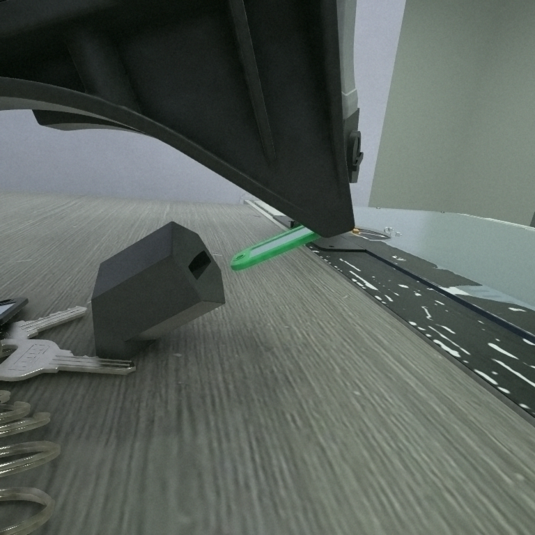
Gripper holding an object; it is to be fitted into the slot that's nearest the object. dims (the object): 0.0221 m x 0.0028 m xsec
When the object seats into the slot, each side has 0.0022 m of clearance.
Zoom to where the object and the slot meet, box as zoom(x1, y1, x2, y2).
zoom(170, 160, 380, 370)
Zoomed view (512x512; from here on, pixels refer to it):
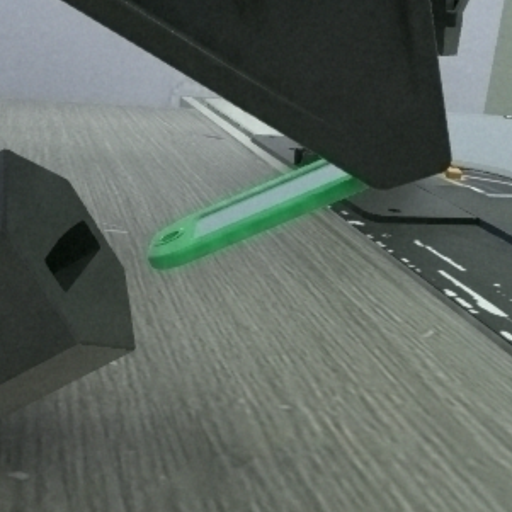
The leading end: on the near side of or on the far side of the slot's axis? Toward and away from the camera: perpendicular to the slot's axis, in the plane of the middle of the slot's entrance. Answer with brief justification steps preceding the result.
Leading end at (151, 252), slot at (74, 251)
Gap along the axis ≈ 13.1 mm
Pushed straight in, it lands at (87, 287)
Its miss has a component of 6.5 px to the near side
Scale that way ≈ 2.13 px/mm
Offset = 6.5 / 2.13 = 3.1 mm
So: near side
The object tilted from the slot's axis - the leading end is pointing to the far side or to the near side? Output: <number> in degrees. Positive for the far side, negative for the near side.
-5
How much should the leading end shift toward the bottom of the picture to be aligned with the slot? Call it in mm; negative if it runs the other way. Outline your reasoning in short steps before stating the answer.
Leading end at (151, 252), slot at (74, 251)
Gap along the axis ≈ 13.1 mm
Pushed straight in, it lands at (87, 287)
Its miss has a component of 37.2 px toward the bottom of the picture
Scale that way ≈ 5.75 px/mm
Offset = 37.2 / 5.75 = 6.5 mm
So: -6.5
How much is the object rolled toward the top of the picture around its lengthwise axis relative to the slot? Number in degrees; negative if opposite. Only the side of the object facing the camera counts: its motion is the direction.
-2
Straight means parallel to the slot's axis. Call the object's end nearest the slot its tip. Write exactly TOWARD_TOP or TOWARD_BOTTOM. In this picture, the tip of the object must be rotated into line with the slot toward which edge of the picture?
TOWARD_BOTTOM
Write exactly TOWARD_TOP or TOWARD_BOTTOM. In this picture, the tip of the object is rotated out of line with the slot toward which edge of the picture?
TOWARD_TOP
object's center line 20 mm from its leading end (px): (259, 207)
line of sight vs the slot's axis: 69 deg
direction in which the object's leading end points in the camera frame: [-0.92, 0.38, 0.10]
